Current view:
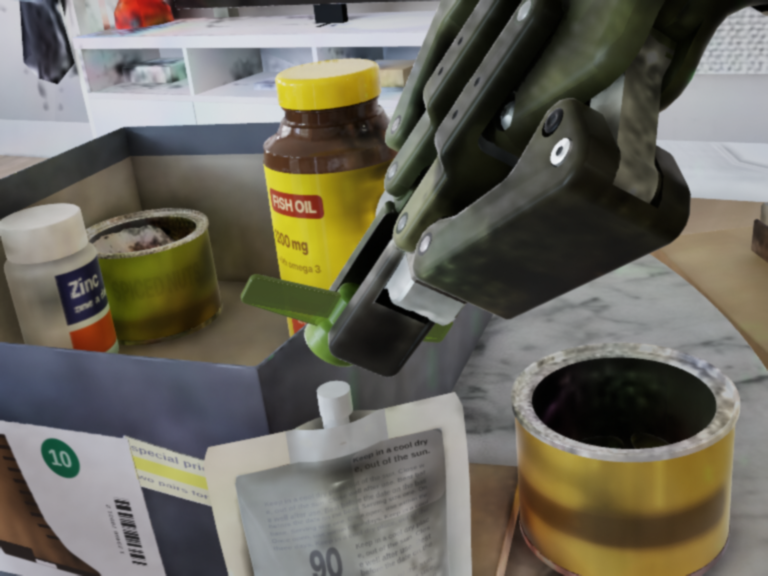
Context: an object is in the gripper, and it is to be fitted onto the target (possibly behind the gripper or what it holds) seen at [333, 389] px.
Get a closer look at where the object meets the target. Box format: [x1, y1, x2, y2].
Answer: [280, 320, 380, 420]
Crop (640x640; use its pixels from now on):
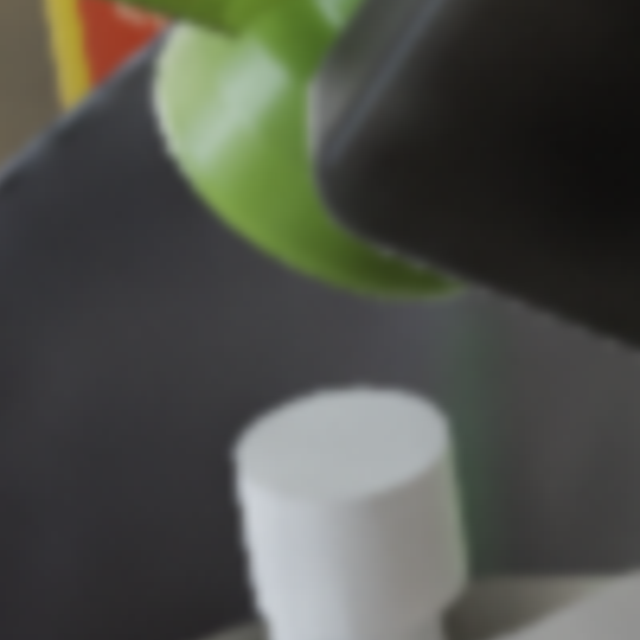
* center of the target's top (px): [341, 443]
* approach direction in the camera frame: [0.10, 0.91, 0.40]
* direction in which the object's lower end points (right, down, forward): [-0.47, 0.75, 0.47]
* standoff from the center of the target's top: 13 mm
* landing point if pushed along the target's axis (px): [353, 441]
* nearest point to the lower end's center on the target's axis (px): [305, 190]

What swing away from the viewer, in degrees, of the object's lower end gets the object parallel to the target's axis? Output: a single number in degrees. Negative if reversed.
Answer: -13

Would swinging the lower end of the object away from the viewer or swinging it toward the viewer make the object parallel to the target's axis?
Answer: toward

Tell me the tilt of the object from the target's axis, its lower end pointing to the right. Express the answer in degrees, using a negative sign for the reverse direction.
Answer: -32

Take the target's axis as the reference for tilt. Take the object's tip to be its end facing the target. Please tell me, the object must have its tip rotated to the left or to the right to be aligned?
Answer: To the right.
